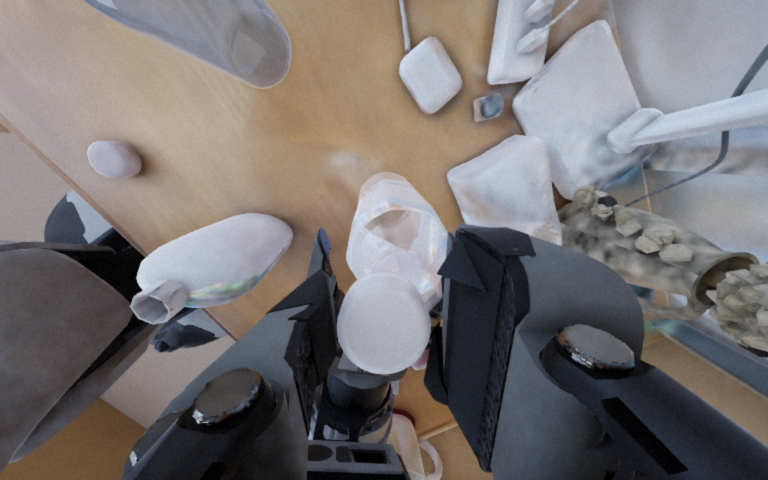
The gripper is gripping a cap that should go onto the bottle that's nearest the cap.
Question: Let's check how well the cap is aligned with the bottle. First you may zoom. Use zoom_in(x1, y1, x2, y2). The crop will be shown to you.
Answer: zoom_in(290, 180, 500, 390)
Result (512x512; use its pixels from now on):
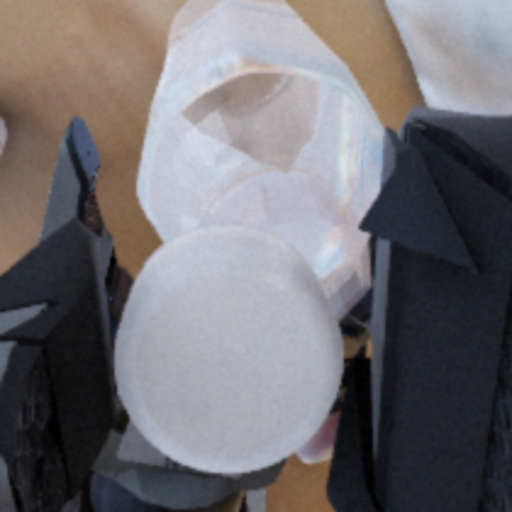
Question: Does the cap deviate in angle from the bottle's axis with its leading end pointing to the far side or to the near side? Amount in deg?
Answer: 18° to the far side
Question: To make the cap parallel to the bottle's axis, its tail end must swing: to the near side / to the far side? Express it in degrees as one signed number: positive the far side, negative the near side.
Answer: +18
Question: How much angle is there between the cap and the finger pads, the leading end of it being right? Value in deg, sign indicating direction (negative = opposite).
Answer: 0
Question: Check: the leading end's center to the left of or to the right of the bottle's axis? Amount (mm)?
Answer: 13.3 mm left
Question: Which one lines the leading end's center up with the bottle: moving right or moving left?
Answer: right
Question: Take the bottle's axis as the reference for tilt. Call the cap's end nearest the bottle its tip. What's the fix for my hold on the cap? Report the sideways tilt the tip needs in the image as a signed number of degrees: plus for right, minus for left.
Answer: 2°
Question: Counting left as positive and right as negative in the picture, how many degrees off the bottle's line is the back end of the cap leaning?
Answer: -2°
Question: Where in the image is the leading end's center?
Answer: (226, 318)
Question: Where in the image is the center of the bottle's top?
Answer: (303, 273)
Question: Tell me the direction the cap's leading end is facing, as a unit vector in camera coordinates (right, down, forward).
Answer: [-0.03, -0.05, 1.00]
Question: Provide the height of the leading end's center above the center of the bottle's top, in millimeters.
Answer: 10.7
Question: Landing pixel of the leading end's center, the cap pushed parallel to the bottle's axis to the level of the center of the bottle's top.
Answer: (224, 279)
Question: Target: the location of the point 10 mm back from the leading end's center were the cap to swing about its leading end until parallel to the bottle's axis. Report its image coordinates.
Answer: (229, 363)
